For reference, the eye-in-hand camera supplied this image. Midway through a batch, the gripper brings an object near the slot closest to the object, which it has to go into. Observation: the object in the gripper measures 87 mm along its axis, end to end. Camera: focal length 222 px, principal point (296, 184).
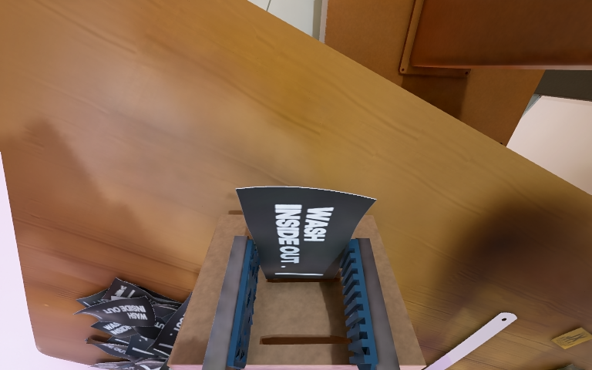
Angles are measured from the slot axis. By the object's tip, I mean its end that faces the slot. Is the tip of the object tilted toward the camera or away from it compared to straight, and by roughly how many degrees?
Away from the camera, 12°
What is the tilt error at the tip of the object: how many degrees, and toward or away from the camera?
12° away from the camera
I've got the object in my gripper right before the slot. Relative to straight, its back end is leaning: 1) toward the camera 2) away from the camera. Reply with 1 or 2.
1
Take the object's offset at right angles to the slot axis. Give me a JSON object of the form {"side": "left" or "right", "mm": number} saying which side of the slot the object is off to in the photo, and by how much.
{"side": "left", "mm": 2.3}
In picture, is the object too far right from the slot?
No
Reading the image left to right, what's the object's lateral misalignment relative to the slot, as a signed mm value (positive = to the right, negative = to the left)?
-2.3 mm
